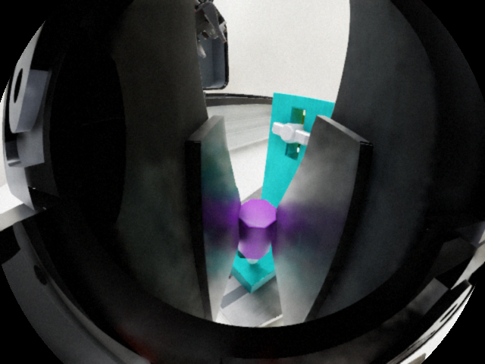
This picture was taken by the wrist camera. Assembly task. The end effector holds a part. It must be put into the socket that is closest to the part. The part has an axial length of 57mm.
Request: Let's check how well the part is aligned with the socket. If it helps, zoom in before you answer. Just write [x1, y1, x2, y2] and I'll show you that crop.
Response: [210, 220, 310, 320]
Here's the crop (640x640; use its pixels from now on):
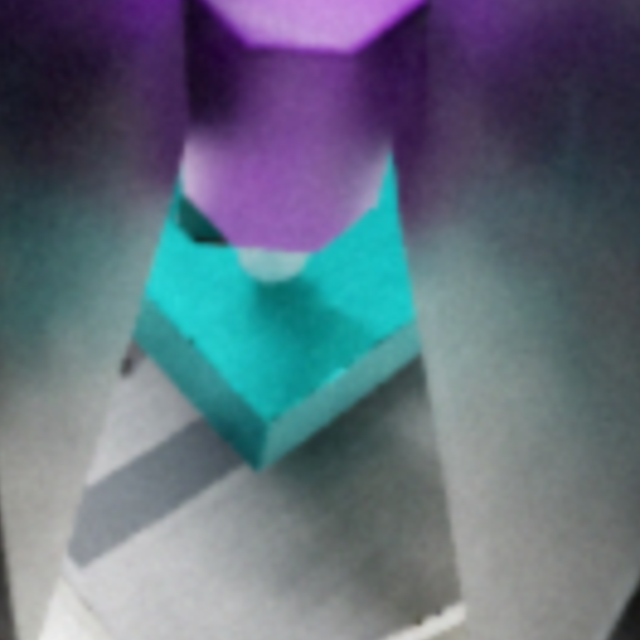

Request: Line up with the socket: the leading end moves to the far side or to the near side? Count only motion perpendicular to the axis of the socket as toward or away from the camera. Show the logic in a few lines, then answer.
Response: Leading end at (270, 262), socket at (215, 208)
Gap along the axis ≈ 2.6 mm
Pushed straight in, it lands at (268, 275)
Its miss has a component of 59.5 px to the near side
Scale that way ≈ 6.76 px/mm
Offset = 59.5 / 6.76 = 8.8 mm
=> Far side

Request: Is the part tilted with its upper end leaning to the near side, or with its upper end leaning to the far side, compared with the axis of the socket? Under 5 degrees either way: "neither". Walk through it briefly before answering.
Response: If it were straight, the part would be seen about 35° from end-on
It's seen about 23° from end-on
Its upper end leans 35 - 23 = 12° to the near side, so its leading end points to the far side
=> Near side

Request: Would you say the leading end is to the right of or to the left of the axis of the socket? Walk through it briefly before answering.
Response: Leading end at (270, 262), socket at (215, 208)
Gap along the axis ≈ 2.6 mm
Pushed straight in, it lands at (268, 275)
Its miss has a component of 61.3 px right
Scale that way ≈ 8.59 px/mm
Offset = 61.3 / 8.59 = 7.1 mm
=> Right

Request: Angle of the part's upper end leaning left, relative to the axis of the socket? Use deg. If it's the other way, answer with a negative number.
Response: +2
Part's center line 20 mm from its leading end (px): (280, 184)
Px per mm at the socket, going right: 8.4
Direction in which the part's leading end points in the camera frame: [0.00, 0.75, 0.66]
